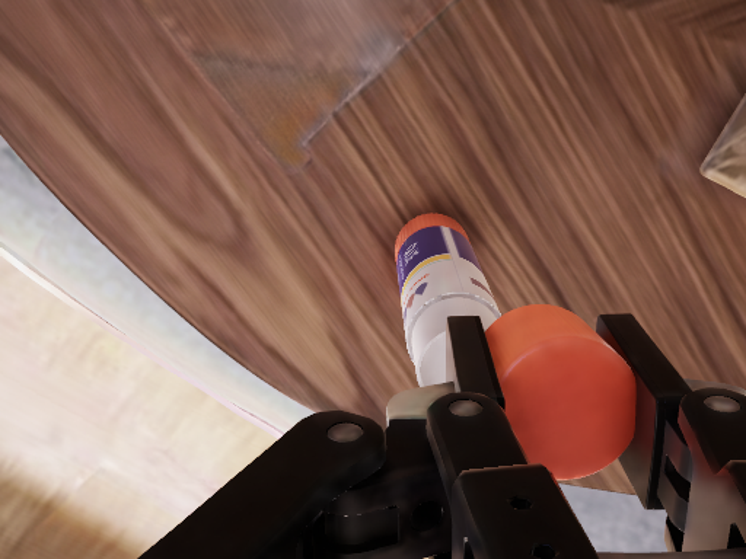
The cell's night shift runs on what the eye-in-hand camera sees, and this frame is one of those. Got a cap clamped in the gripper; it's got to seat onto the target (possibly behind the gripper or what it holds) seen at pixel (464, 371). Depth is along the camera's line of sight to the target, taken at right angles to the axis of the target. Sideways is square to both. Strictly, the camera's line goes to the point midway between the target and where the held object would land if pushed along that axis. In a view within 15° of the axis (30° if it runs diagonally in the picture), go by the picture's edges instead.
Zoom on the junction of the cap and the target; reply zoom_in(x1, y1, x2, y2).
zoom_in(360, 160, 710, 510)
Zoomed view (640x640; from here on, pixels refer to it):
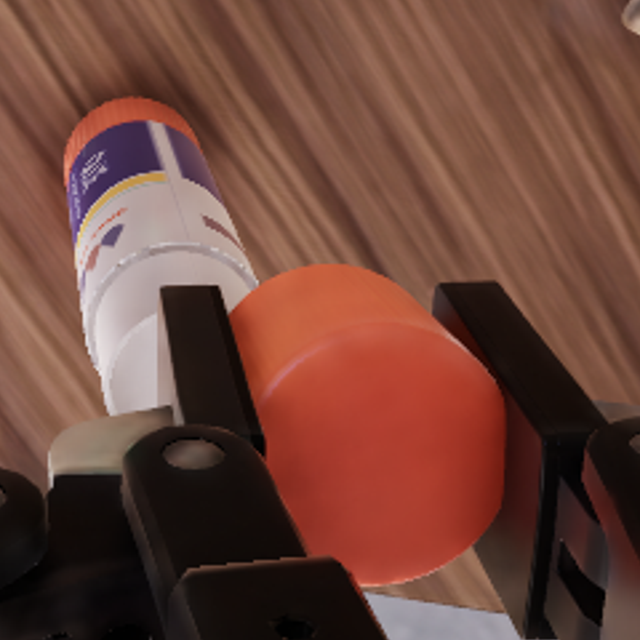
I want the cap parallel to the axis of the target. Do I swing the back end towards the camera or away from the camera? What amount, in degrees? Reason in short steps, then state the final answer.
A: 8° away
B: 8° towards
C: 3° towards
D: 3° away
Leading end at x=324, y=380
20 mm back along its center line: x=366, y=440
If it were straight, that would be at x=365, y=469
The difference has a component of 25.9 px towards the camera
At about 8.79 px/mm, that's 25.9 / 8.79 = 2.9 mm
Its back end leans asin(2.9 / 20) = 8° that way, so its leading end points away from the camera
So: A
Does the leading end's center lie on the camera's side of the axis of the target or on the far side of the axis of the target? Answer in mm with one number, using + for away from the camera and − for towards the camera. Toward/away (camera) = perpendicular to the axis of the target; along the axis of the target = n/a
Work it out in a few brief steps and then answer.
Leading end at x=324, y=380, target at x=192, y=386
Gap along the axis ≈ 29.8 mm
Pushed straight on, it lands at x=277, y=278
Its miss has a component of 74.1 px towards the camera
Scale that way ≈ 6.84 px/mm
Offset = 74.1 / 6.84 = 10.8 mm
So: -10.8
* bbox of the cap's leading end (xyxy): [204, 263, 443, 493]
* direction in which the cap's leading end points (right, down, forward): [-0.01, -0.19, 0.98]
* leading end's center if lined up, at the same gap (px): x=223, y=502
